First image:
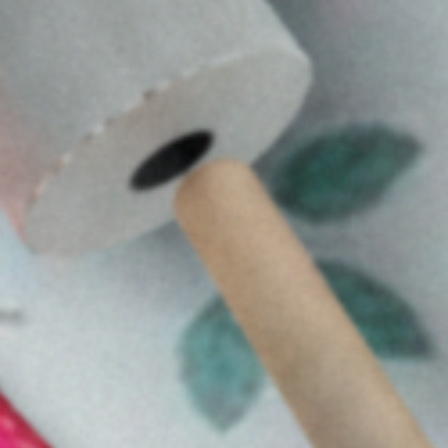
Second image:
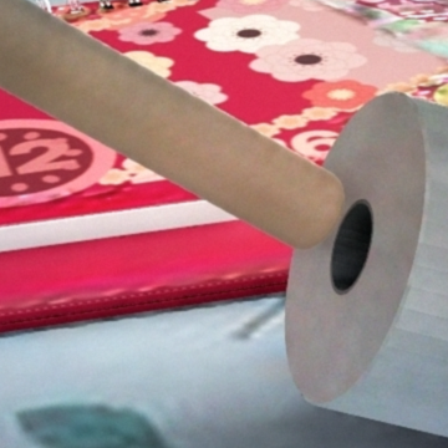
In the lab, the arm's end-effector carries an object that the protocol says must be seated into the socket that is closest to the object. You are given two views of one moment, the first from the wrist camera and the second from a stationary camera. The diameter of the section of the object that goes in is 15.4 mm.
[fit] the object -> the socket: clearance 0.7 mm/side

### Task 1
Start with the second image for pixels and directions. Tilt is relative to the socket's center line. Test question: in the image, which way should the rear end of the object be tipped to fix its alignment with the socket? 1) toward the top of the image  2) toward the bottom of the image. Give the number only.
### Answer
2
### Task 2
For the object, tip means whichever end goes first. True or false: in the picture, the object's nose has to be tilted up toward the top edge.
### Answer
True
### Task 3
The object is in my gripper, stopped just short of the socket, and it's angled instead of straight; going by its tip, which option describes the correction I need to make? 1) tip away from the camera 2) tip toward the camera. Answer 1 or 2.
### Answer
2
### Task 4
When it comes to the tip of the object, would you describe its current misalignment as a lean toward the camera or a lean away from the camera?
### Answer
Away
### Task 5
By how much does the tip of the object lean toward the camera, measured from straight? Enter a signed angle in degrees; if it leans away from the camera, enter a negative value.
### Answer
-7°
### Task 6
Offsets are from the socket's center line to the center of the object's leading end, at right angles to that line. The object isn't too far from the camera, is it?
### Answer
No, it isn't.
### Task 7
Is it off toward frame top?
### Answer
Yes
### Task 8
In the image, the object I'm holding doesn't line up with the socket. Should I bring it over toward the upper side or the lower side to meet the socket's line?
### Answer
lower
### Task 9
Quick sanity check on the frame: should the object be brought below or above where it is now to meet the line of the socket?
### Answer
Below
